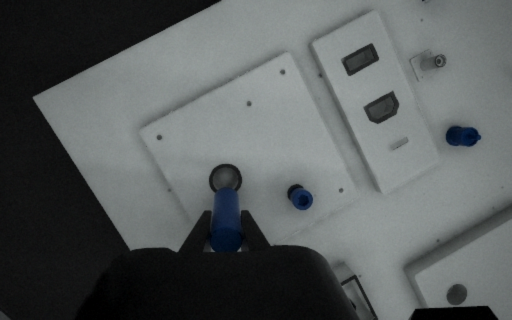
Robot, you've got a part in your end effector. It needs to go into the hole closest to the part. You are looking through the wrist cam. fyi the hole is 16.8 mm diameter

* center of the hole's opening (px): (225, 180)
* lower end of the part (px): (226, 198)
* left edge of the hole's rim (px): (212, 180)
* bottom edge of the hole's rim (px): (225, 192)
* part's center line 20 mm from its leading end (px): (226, 212)
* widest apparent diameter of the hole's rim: 26 px
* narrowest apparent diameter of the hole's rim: 25 px
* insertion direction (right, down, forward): [-0.12, -0.11, 0.99]
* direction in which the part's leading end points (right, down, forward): [-0.09, -0.30, 0.95]
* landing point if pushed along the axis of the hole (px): (226, 196)
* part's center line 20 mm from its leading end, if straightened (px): (227, 206)
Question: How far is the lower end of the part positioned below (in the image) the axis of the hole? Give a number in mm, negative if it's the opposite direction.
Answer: 10.7
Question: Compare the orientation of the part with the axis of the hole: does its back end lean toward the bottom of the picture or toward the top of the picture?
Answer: down
